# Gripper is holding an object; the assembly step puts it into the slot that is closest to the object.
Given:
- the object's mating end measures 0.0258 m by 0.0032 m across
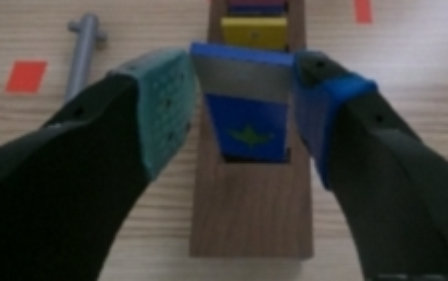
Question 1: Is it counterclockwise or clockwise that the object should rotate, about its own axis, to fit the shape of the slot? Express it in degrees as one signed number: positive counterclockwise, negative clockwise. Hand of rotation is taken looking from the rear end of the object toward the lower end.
+8
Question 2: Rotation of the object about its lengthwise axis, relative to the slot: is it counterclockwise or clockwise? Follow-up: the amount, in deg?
Clockwise, 8°
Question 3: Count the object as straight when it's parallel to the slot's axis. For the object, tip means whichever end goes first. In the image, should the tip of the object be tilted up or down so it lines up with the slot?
up
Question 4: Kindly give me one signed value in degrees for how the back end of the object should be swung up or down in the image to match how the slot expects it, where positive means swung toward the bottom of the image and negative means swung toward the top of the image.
+5°
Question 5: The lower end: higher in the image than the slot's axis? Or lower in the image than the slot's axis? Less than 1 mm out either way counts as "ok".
ok
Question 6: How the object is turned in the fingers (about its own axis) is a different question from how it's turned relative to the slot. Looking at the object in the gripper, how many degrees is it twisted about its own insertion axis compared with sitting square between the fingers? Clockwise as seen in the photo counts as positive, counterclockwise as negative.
8°
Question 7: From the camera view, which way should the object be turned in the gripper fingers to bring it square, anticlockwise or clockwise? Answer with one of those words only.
anticlockwise
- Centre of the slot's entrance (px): (253, 156)
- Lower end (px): (253, 153)
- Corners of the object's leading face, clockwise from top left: (222, 145), (285, 154), (284, 162), (220, 153)
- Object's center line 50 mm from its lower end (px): (246, 99)
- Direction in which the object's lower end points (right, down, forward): [-0.01, 0.52, 0.85]
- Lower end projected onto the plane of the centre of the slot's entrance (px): (253, 155)
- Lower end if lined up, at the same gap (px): (253, 154)
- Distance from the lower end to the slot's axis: 0.3 mm
